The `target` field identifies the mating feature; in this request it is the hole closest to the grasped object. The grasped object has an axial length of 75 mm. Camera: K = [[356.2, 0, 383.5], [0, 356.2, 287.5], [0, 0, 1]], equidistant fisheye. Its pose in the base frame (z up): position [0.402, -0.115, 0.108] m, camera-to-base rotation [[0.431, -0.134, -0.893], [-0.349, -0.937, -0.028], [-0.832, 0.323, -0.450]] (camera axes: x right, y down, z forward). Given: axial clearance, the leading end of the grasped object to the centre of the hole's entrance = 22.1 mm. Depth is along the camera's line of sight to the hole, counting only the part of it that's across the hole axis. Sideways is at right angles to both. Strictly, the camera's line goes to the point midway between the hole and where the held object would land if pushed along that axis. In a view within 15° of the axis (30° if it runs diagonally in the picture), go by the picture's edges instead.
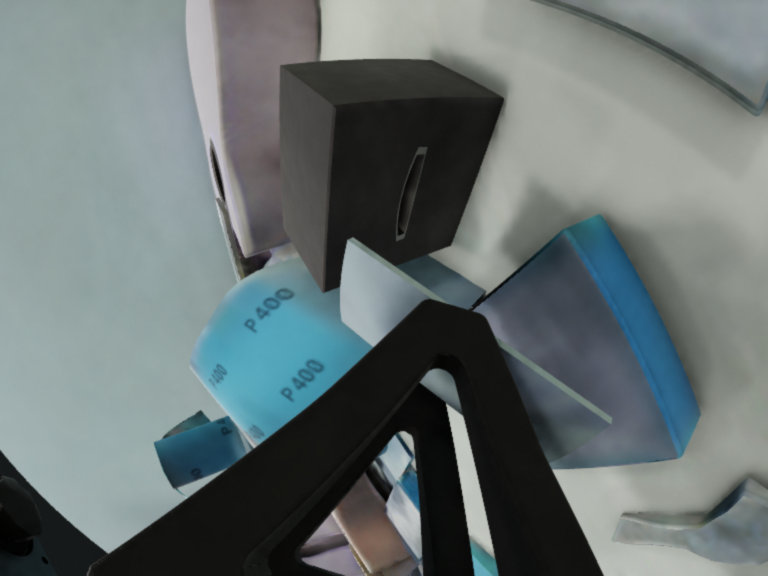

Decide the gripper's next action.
Swing the grasped object's rear end 15.5° to the left and 8.9° nearer to the camera, pivoting on its leading end. Shift the grasped object 33 mm to the right and 17 mm further from the camera. Then slide it straight in.
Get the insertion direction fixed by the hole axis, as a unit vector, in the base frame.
[-0.56, 0.83, 0.00]
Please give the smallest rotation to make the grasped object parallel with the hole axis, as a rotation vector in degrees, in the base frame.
[-15, -10, -2]
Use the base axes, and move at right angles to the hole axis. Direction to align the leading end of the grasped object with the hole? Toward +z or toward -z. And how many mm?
36 mm -z
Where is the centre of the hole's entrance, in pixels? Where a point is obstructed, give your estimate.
(407, 198)
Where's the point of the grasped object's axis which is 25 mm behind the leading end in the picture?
(414, 337)
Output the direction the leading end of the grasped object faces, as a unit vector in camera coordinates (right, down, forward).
[-0.76, -0.55, 0.35]
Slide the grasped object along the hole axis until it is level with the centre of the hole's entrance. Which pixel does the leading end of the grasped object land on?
(311, 236)
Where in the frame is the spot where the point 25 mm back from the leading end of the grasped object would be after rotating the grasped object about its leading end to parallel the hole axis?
(392, 354)
